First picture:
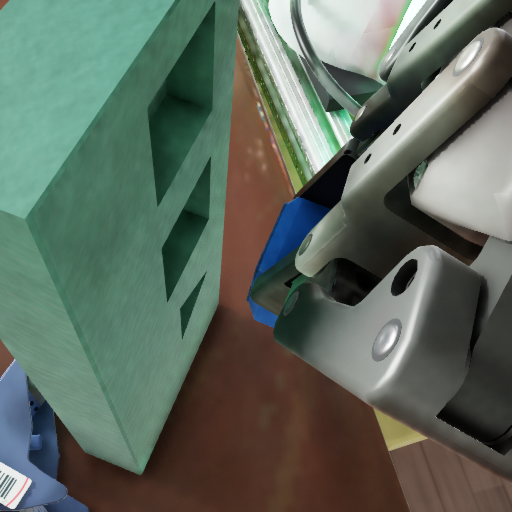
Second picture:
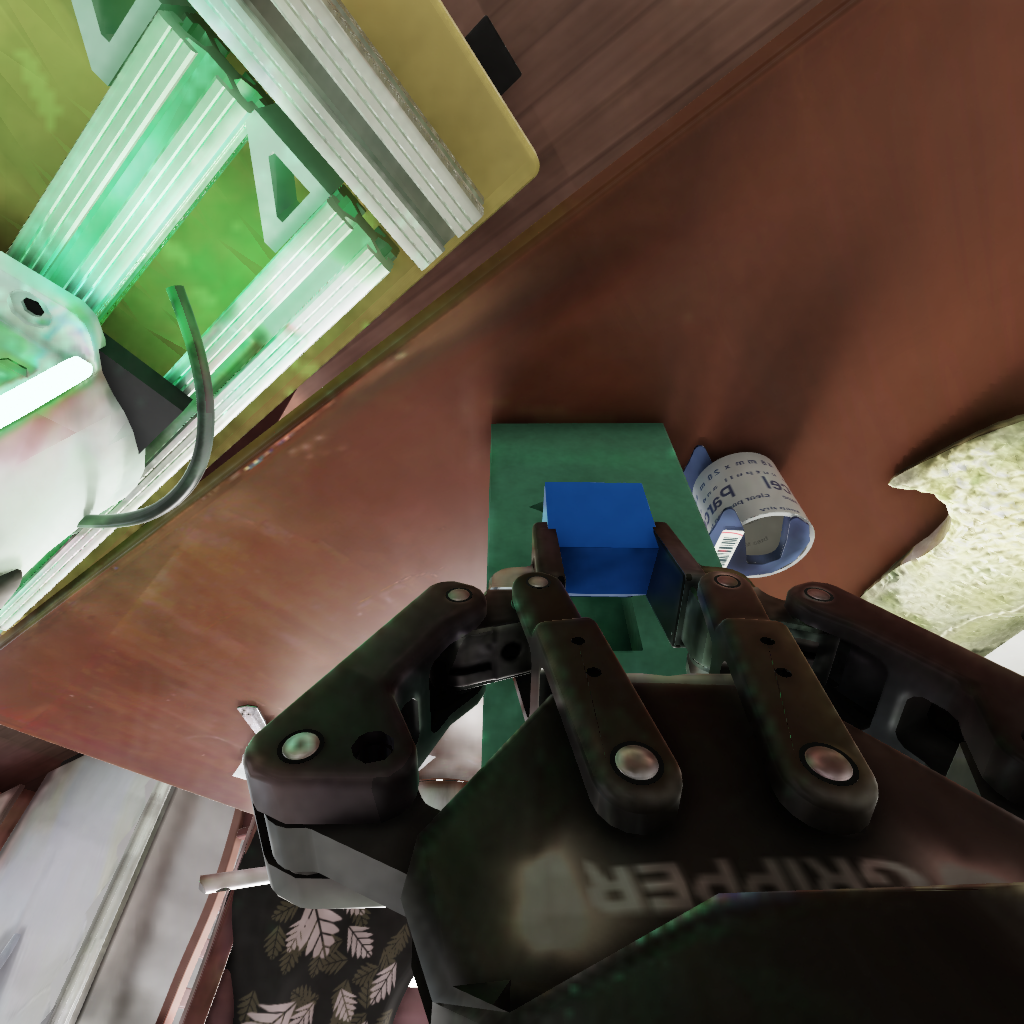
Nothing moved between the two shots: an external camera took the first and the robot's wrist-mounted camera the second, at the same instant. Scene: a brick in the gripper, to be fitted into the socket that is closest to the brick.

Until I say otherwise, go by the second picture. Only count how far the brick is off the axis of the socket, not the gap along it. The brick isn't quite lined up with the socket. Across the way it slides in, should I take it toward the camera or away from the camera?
away
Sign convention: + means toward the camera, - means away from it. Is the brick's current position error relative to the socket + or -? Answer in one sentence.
The error is +.
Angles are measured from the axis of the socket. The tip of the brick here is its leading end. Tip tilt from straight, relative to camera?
3° toward the camera.
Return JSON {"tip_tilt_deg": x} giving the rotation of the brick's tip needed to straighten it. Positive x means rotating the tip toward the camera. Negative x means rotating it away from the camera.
{"tip_tilt_deg": -3}
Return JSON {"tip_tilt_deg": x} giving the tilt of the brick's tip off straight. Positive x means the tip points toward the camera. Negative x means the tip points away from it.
{"tip_tilt_deg": 3}
